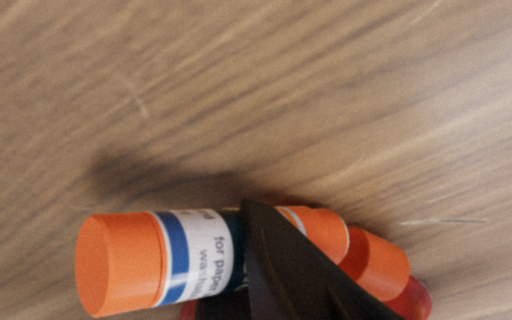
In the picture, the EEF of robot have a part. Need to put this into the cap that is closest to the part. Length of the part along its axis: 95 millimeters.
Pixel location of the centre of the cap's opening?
[345, 256]
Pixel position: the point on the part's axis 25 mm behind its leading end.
[285, 242]
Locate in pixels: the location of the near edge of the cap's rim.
[365, 264]
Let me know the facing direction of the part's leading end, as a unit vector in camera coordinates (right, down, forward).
[0.75, 0.05, 0.66]
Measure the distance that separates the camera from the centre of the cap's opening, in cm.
18.1 cm
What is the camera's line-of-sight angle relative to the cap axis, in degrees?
46
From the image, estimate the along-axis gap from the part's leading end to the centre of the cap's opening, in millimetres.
12.4
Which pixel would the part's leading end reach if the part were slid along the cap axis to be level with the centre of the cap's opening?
[350, 246]
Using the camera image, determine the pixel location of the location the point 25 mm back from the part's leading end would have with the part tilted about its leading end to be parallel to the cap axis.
[282, 217]
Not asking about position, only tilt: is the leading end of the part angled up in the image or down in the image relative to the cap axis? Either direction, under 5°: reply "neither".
up
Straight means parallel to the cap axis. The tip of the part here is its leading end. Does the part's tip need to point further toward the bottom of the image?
Yes
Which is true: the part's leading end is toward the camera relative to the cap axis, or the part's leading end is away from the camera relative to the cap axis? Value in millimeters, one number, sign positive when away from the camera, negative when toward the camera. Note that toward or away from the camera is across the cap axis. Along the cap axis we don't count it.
-0.5
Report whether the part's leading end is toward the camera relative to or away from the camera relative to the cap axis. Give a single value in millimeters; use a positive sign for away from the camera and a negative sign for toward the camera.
-0.5
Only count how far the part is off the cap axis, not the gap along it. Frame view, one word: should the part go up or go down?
down
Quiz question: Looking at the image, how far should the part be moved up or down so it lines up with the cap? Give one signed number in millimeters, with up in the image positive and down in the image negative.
-4.5 mm
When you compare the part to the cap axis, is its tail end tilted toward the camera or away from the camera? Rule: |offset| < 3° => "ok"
toward
